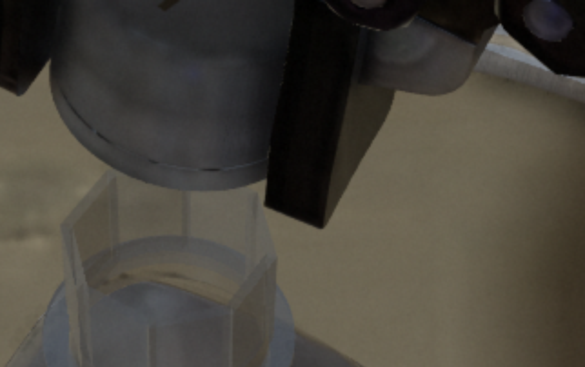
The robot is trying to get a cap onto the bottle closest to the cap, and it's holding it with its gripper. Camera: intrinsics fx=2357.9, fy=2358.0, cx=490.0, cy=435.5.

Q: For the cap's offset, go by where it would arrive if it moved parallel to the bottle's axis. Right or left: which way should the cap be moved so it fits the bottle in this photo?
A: left

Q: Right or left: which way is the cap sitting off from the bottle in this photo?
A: right

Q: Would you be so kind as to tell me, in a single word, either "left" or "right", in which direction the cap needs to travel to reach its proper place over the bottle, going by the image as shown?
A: left

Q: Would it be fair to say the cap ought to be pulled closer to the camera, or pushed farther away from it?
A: pulled

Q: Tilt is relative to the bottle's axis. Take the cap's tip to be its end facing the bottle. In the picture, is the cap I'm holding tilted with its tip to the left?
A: Yes
